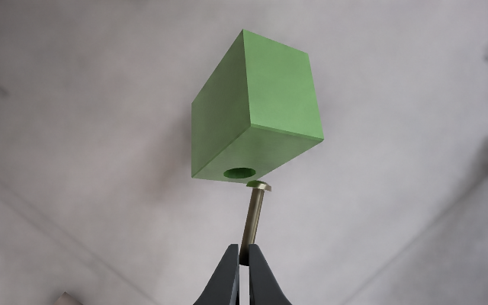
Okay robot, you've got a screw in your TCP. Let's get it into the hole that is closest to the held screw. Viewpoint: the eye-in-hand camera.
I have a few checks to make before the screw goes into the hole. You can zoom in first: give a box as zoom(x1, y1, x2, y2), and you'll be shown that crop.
zoom(170, 110, 350, 290)
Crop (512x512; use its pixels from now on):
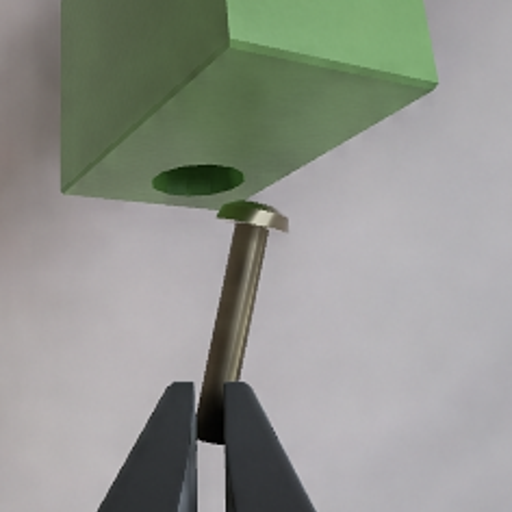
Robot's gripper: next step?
Swing the screw's tail end 16° right and 13° closer to the camera, pivoting on its leading end. Move the screw 8 mm left and 3 mm farther from the camera. Then push it straight in.
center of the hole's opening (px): [198, 181]
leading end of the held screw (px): [256, 204]
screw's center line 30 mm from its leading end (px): [210, 431]
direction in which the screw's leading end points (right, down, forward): [0.21, -0.96, 0.17]
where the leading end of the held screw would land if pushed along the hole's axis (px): [253, 170]
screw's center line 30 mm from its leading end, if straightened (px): [278, 440]
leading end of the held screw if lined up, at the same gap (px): [200, 214]
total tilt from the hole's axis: 20°
